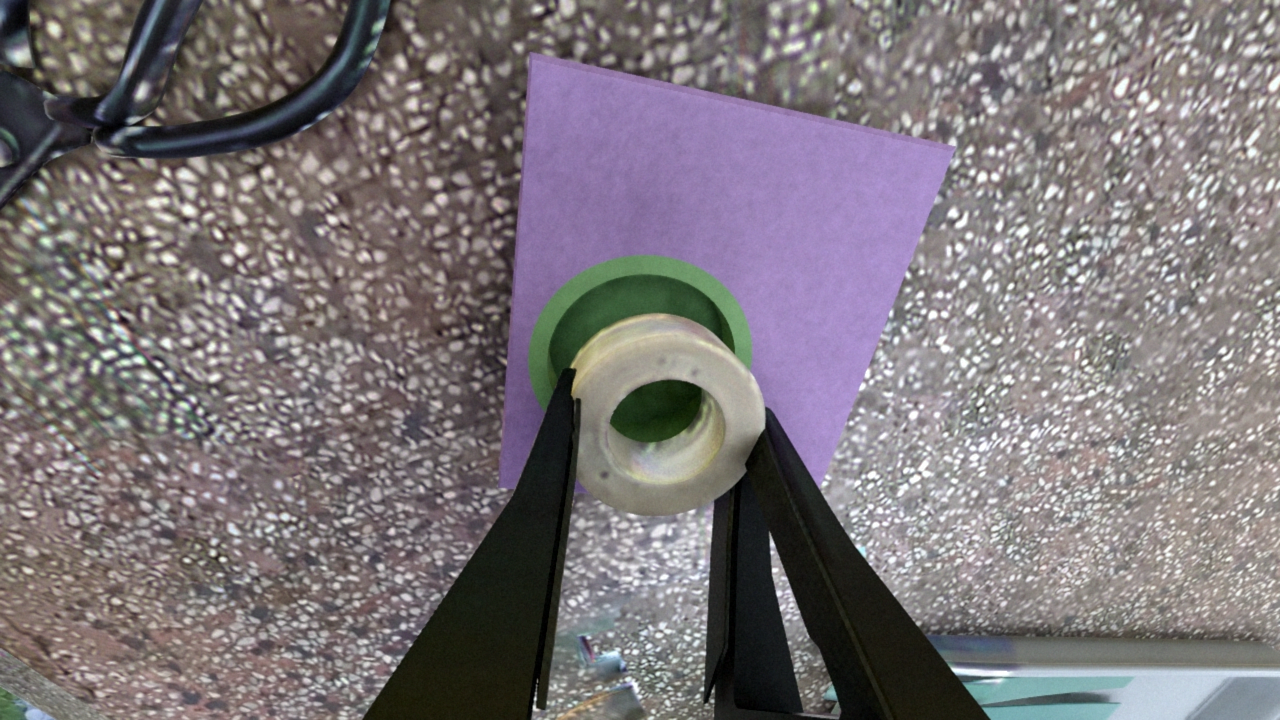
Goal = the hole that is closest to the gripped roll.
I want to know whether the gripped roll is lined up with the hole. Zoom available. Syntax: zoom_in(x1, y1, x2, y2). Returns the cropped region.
zoom_in(500, 220, 880, 600)
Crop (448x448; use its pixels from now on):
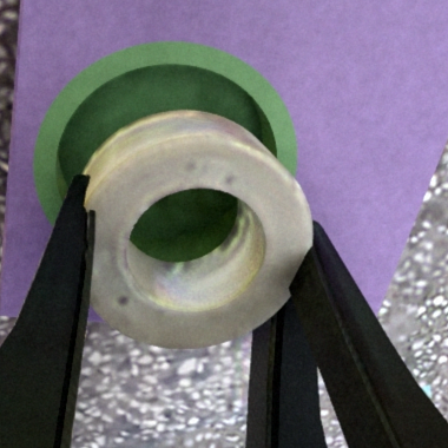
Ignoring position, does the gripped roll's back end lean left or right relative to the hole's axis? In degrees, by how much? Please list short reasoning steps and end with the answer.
Leading end at (179, 209)
10 mm back along its center line: (188, 232)
If it were straight, that would be at (187, 235)
The difference has a component of 2.1 px right
At about 5.4 px/mm, that's 2.1 / 5.4 = 0.4 mm
Its back end leans asin(0.4 / 10) = 2° that way, so its leading end points left
Answer: 2 degrees right
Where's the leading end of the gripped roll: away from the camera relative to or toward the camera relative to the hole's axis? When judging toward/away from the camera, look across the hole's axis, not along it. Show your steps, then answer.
Leading end at (179, 209), hole at (168, 171)
Gap along the axis ≈ 3.1 mm
Pushed straight in, it lands at (177, 202)
Its miss has a component of 31.3 px away from the camera
Scale that way ≈ 4.34 px/mm
Offset = 31.3 / 4.34 = 7.2 mm
Answer: away
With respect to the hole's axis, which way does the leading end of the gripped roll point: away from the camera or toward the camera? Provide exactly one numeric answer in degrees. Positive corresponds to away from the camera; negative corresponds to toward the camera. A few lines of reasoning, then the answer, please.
Leading end at (179, 209)
10 mm back along its center line: (188, 232)
If it were straight, that would be at (187, 235)
The difference has a component of 2.8 px toward the camera
At about 4.56 px/mm, that's 2.8 / 4.56 = 0.6 mm
Its back end leans asin(0.6 / 10) = 3° that way, so its leading end points away from the camera
Answer: 3
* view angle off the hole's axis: 27 degrees
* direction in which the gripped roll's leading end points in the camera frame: [-0.15, -0.35, 0.92]
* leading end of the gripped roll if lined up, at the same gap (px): (171, 178)
